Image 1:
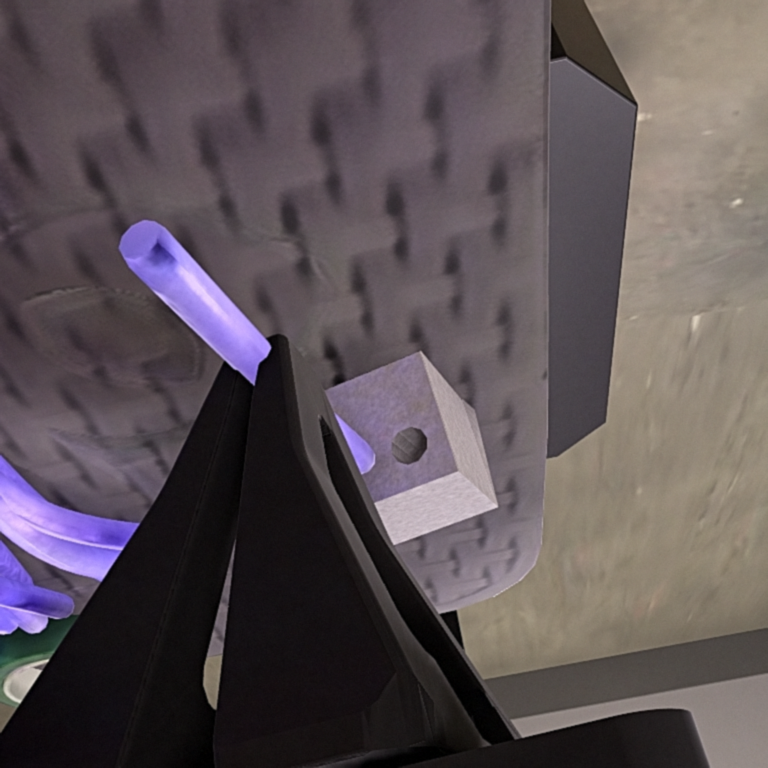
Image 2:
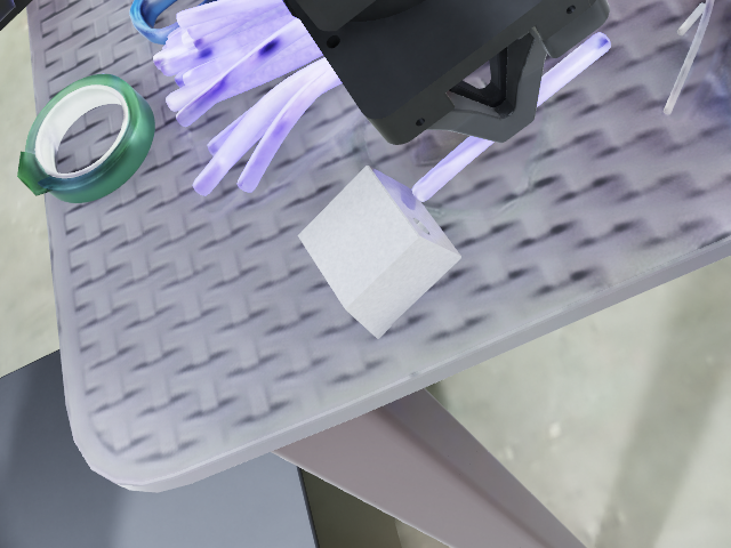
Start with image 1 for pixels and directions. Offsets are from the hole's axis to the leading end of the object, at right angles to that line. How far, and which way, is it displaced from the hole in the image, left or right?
8.5 mm left
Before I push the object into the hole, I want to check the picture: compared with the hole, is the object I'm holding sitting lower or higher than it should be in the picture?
lower
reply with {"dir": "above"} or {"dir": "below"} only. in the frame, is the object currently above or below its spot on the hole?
{"dir": "below"}
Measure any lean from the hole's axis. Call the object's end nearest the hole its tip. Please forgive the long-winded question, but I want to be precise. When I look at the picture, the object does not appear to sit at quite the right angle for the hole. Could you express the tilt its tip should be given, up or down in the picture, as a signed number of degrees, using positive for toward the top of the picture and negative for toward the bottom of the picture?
+6°
